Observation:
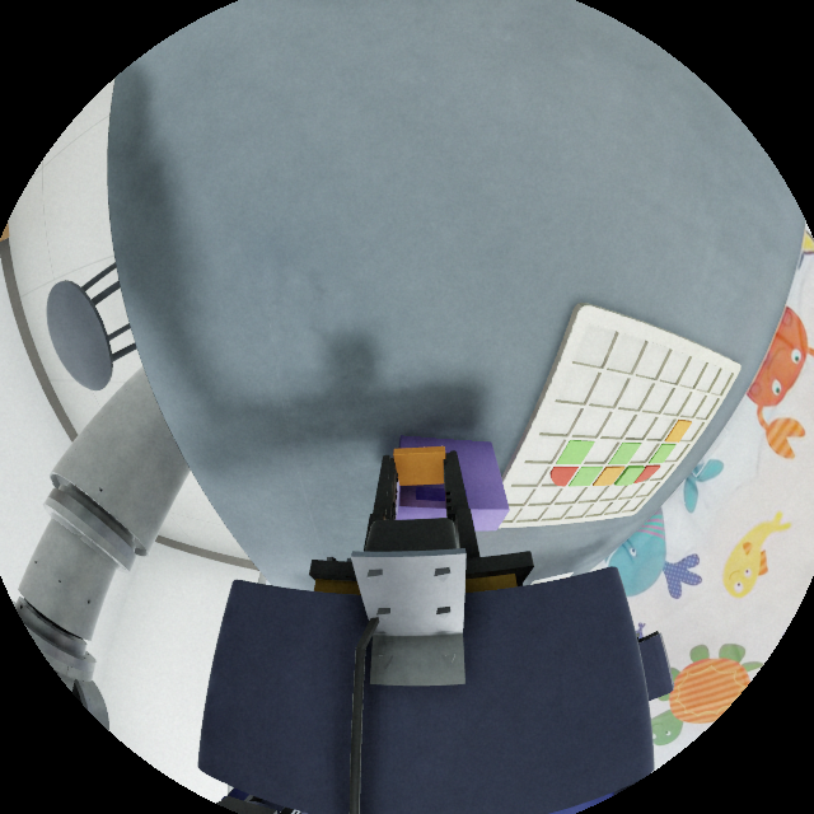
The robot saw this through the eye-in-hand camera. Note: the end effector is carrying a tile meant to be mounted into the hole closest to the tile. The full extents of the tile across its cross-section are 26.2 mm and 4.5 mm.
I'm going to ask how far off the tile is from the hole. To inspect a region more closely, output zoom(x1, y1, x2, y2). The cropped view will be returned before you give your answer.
zoom(340, 430, 510, 600)
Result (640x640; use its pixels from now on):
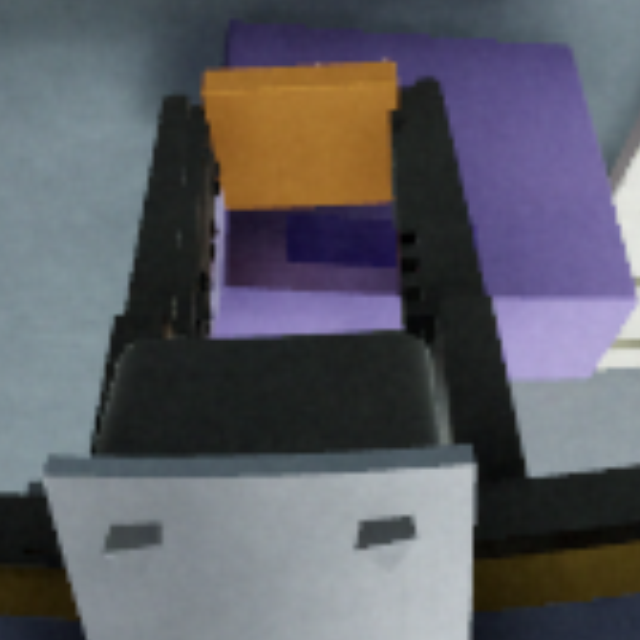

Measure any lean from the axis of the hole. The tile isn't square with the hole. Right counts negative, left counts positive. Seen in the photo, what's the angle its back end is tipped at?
12°

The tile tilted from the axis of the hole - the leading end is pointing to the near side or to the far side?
far side

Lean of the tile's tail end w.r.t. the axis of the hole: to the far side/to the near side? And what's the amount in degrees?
4° to the near side

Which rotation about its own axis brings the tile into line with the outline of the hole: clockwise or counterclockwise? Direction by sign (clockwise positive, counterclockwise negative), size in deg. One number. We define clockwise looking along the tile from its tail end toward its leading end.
-2

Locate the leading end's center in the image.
(311, 195)

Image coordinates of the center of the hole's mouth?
(384, 243)

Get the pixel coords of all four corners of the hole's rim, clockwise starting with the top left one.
(285, 214), (476, 223), (483, 270), (286, 262)

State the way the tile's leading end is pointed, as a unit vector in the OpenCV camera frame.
[0.10, 0.78, 0.61]

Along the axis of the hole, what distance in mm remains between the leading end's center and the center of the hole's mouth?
9 mm

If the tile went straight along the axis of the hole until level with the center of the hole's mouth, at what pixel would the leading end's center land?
(303, 228)

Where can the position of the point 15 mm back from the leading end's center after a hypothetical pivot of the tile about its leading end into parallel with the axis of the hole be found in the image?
(327, 130)
